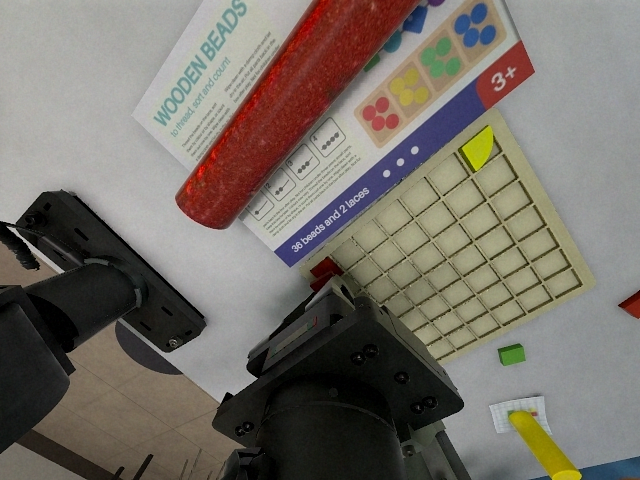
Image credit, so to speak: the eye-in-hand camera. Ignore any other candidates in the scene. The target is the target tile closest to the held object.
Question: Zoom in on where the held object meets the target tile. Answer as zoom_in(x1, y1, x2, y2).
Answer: zoom_in(260, 210, 360, 310)
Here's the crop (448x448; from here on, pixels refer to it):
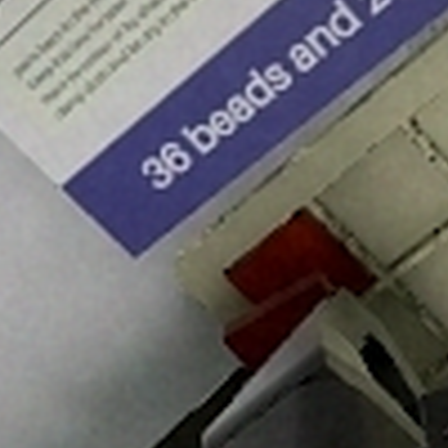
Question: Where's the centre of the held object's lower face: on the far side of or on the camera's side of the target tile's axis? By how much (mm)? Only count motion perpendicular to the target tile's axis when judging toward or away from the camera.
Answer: Far side, 4 mm
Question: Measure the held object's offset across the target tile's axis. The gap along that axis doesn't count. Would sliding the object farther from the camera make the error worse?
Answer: Yes
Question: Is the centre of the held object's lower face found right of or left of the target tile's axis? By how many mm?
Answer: Right, 1 mm
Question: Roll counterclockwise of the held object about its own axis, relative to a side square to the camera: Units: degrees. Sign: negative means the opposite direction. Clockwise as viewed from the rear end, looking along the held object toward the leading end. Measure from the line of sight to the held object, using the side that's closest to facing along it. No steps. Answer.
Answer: 35.2
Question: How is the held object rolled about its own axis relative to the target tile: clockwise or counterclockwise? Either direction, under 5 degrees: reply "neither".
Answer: Clockwise
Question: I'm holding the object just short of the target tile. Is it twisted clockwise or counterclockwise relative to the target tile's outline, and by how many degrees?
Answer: Clockwise, 8.7 degrees.
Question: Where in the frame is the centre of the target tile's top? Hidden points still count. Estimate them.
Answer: (300, 281)
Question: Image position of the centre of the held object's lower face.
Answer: (304, 338)
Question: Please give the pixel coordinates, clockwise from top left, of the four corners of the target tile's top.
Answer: (224, 279), (302, 211), (377, 283), (298, 346)
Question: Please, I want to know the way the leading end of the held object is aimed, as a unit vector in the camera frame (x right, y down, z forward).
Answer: [0.04, -0.36, 0.93]
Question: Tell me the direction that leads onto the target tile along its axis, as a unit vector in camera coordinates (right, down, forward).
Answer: [0.04, -0.33, 0.94]
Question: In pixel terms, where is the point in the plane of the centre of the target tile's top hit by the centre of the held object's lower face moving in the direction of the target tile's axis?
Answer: (304, 296)
